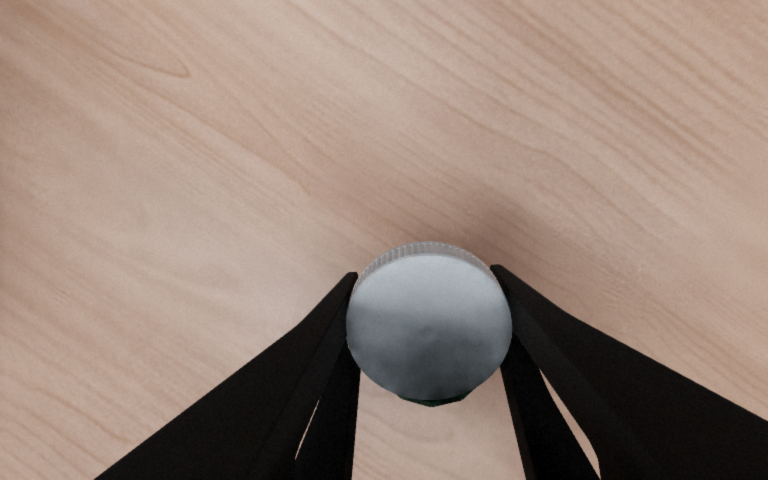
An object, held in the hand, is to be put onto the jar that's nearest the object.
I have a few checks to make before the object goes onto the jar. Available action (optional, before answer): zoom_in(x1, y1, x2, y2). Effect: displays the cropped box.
zoom_in(230, 90, 620, 480)
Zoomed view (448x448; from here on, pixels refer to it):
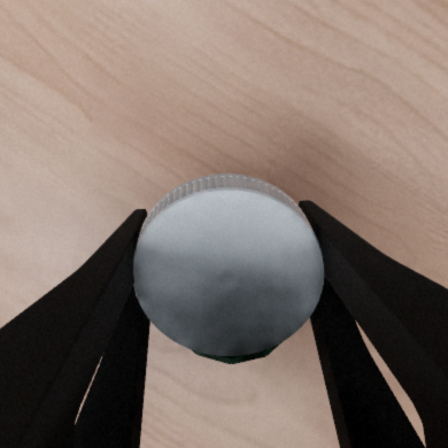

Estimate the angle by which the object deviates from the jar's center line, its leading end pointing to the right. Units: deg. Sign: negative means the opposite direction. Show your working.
Leading end at [224, 257]
10 mm back along its center line: [227, 281]
If it were straight, that would be at [228, 271]
The difference has a component of 2.8 px to the left
At about 4.81 px/mm, that's 2.8 / 4.81 = 0.6 mm
Its back end leans asin(0.6 / 10) = 3° that way, so its leading end points to the right
Answer: +3

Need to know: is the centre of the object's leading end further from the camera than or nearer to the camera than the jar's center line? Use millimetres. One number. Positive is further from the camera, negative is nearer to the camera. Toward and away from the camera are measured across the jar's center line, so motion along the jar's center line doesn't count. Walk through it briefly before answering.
Leading end at [224, 257], jar at [231, 297]
Gap along the axis ≈ 7.4 mm
Pushed straight on, it lands at [223, 248]
Its miss has a component of 49.9 px nearer to the camera
Scale that way ≈ 3.9 px/mm
Offset = 49.9 / 3.9 = 12.8 mm
Answer: -12.8

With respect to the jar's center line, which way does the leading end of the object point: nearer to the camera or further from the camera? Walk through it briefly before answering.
If it were straight, the object would be seen about 17° from end-on
It's seen about 30° from end-on
Its back end leans 30 - 17 = 13° further from the camera, so its leading end points nearer to the camera
Answer: nearer

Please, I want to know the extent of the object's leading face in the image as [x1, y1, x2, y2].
[137, 173, 315, 331]

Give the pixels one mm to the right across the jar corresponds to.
4.0

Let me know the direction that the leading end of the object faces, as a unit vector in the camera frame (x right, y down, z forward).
[0.06, -0.31, 0.95]
